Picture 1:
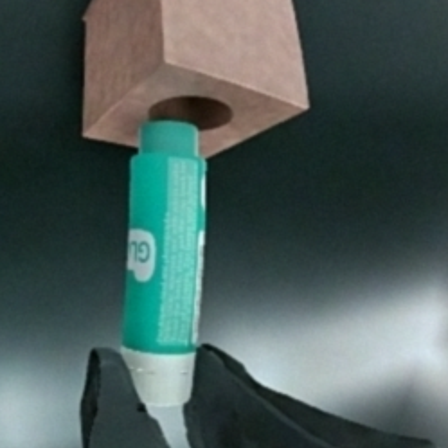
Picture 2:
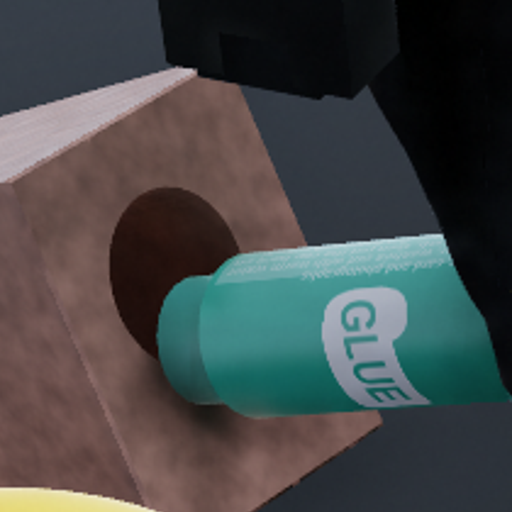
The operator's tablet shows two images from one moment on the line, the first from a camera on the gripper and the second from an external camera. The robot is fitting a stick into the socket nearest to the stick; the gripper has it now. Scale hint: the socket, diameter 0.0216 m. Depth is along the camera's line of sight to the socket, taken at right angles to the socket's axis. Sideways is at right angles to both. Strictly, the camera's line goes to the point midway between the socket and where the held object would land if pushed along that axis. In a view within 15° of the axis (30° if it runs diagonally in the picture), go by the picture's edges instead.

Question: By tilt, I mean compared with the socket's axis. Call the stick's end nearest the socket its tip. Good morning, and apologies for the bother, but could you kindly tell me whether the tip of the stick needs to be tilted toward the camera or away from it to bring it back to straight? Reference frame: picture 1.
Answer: Away
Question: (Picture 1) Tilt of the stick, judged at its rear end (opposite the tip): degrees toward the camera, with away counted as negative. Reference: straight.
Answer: -8°
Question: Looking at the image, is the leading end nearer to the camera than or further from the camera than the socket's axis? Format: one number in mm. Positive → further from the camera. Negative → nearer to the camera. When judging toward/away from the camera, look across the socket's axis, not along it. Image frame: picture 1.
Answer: +5
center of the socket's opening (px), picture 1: (190, 114)
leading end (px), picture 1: (168, 128)
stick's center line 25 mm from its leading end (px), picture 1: (166, 226)
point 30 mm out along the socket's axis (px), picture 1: (190, 234)
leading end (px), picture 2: (200, 340)
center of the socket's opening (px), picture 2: (178, 277)
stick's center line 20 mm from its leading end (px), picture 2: (331, 329)
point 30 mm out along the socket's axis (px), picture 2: (356, 236)
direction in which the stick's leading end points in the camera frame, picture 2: [-0.71, 0.08, 0.70]
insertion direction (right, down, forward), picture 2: [-0.63, 0.16, 0.76]
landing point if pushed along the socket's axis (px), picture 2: (190, 342)
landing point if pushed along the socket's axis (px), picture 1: (168, 122)
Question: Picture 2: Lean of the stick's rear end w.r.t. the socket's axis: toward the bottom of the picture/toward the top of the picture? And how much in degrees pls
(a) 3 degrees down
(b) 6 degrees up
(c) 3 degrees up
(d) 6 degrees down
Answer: d
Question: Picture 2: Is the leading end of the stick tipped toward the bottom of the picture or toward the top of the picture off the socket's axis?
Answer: up
